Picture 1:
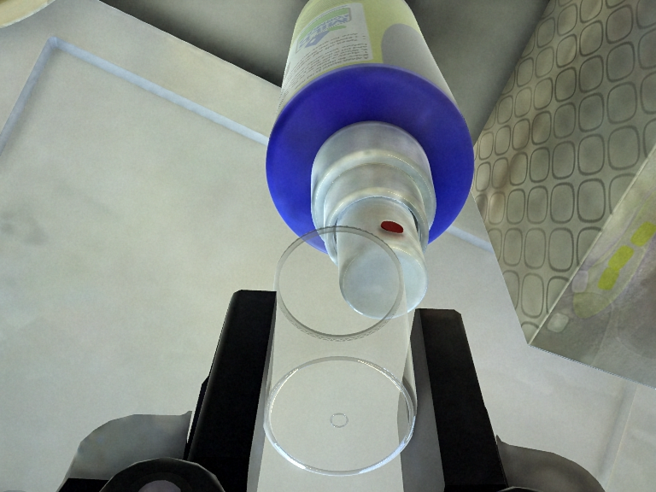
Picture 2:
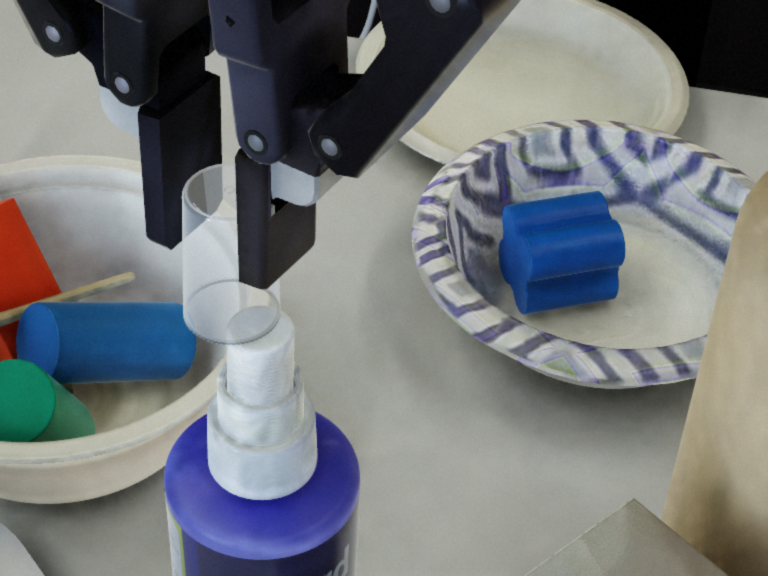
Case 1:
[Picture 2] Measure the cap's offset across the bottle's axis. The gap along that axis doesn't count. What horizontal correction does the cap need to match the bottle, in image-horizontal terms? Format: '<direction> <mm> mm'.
right 6.6 mm

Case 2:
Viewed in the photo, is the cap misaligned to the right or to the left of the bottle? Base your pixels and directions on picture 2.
Left

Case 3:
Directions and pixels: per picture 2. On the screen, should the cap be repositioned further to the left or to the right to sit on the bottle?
It should be repositioned further to the right.

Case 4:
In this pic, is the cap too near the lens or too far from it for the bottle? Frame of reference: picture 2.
Too far

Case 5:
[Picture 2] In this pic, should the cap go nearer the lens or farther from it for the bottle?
Nearer
